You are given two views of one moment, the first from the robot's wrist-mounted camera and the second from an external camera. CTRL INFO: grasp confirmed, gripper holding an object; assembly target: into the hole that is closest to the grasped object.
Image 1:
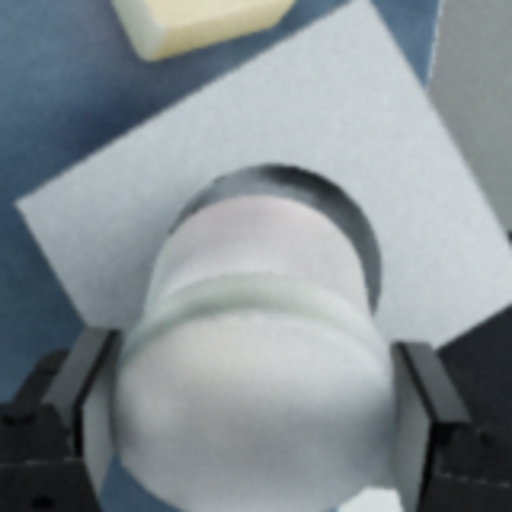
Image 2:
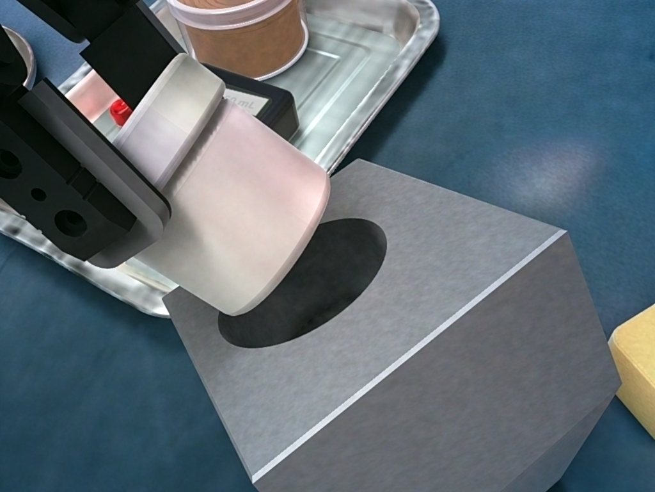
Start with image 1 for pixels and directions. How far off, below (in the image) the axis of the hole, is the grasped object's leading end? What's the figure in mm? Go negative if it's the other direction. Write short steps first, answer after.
Leading end at (258, 284), hole at (271, 275)
Gap along the axis ≈ 10.2 mm
Pushed straight in, it lands at (259, 278)
Its miss has a component of 3.3 px down in the image
Scale that way ≈ 4.15 px/mm
Offset = 3.3 / 4.15 = 0.8 mm
=> 0.8
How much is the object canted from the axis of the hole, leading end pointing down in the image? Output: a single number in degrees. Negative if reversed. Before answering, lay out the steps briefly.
Leading end at (258, 284)
30 mm back along its center line: (255, 367)
If it were straight, that would be at (253, 308)
The difference has a component of 61.4 px down in the image
At about 5.05 px/mm, that's 61.4 / 5.05 = 12.2 mm
Its tail end leans asin(12.2 / 30) = 24° that way, so its leading end points up in the image
=> -24
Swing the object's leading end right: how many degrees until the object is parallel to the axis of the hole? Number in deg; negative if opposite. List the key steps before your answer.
Leading end at (258, 284)
30 mm back along its center line: (255, 367)
If it were straight, that would be at (253, 308)
The difference has a component of 2.5 px right
At about 5.2 px/mm, that's 2.5 / 5.2 = 0.5 mm
Its tail end leans asin(0.5 / 30) = 1° that way, so its leading end points left
=> 1
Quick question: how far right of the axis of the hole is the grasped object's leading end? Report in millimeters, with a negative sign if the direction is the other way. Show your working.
Leading end at (258, 284), hole at (271, 275)
Gap along the axis ≈ 10.2 mm
Pushed straight in, it lands at (259, 278)
Its miss has a component of 12.1 px left
Scale that way ≈ 4.19 px/mm
Offset = 12.1 / 4.19 = 2.9 mm
=> -2.9
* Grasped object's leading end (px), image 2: (280, 244)
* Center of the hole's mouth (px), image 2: (299, 277)
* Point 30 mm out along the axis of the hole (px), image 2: (244, 190)
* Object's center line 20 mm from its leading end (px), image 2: (220, 203)
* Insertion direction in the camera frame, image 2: [0.46, 0.76, 0.46]
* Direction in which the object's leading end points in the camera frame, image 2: [0.78, 0.54, 0.32]
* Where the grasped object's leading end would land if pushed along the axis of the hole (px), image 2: (298, 272)
